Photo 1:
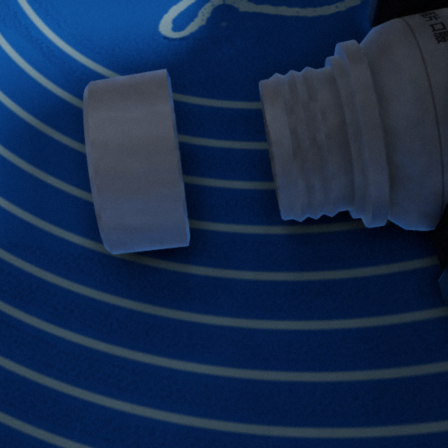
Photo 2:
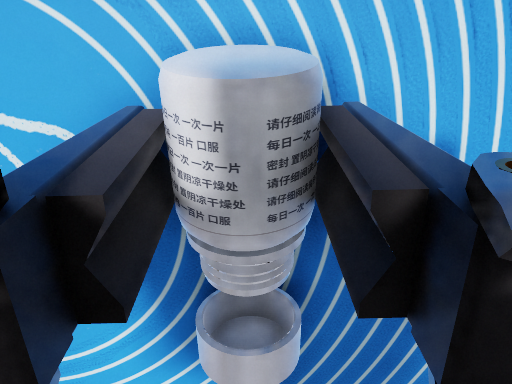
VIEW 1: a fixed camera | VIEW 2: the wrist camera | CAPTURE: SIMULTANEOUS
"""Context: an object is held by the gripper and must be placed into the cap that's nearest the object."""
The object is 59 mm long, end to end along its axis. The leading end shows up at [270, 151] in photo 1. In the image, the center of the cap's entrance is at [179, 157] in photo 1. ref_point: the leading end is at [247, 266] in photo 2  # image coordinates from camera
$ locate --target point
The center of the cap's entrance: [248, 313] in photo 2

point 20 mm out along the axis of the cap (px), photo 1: [295, 141]
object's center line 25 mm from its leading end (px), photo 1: [421, 123]
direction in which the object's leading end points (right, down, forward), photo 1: [-0.95, 0.16, 0.26]
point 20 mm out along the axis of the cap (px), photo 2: [246, 257]
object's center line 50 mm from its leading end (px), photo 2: [241, 95]
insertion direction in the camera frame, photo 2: [0.01, 0.91, 0.41]
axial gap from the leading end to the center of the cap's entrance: 15.8 mm
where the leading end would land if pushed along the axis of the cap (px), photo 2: [248, 309]
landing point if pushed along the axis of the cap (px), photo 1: [180, 163]

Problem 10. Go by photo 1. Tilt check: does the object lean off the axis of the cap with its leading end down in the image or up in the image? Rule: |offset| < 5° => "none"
none

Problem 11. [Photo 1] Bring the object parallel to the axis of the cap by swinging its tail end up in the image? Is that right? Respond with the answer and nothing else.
no

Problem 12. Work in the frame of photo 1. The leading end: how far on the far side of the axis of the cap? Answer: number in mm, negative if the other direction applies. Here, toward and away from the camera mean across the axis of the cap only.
1.6

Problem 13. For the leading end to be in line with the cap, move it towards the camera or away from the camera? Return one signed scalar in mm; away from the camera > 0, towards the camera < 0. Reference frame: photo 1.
-1.6

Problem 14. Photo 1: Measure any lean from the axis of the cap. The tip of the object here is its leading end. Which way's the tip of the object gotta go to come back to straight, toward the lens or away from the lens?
Toward

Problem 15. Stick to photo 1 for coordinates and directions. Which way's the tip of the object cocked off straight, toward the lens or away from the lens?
Away

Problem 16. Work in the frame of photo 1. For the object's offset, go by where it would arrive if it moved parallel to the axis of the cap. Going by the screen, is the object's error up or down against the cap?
The error is down on the screen.

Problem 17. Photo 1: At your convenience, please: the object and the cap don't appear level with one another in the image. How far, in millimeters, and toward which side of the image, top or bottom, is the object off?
Toward the bottom, 1.0 mm

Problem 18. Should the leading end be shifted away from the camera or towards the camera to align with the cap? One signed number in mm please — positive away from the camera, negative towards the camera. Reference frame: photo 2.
-1.9
